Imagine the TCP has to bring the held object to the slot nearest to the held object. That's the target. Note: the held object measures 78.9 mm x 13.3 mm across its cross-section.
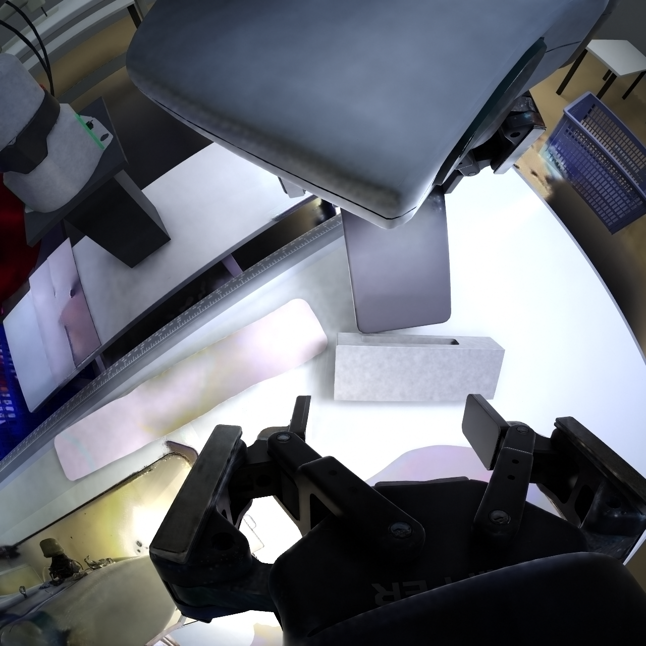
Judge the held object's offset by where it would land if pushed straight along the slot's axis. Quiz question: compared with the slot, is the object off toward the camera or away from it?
Away from it
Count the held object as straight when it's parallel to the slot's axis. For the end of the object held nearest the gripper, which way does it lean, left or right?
left
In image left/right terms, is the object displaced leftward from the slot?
Yes
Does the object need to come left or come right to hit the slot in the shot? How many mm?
Right, 6 mm
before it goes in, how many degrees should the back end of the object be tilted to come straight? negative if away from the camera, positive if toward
-6.5°
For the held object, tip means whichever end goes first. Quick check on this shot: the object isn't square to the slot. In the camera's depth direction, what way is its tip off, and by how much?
Away from the camera, 6.5°
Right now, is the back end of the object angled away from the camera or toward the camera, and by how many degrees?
Toward the camera, 6.5 degrees
